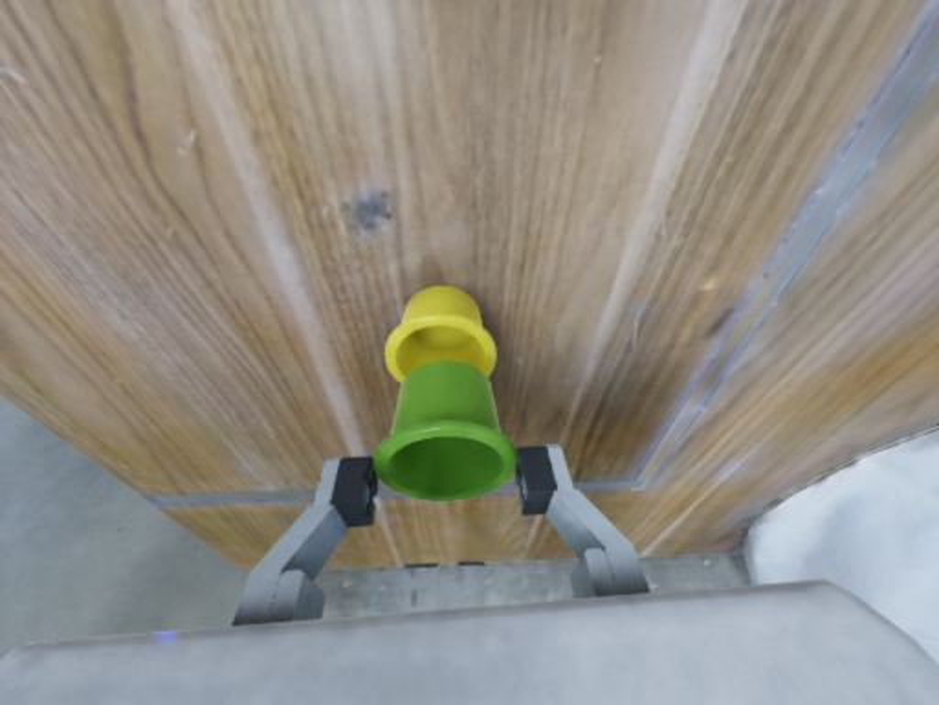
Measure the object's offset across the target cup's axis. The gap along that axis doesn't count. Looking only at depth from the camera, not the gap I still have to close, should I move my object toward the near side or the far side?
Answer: Toward the far side.
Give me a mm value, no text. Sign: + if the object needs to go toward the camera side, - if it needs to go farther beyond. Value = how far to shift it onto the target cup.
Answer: -5.7
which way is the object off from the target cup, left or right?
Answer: right
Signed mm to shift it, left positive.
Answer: 2.7 mm
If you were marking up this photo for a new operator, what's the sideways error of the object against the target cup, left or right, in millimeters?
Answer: Right, 2.7 mm
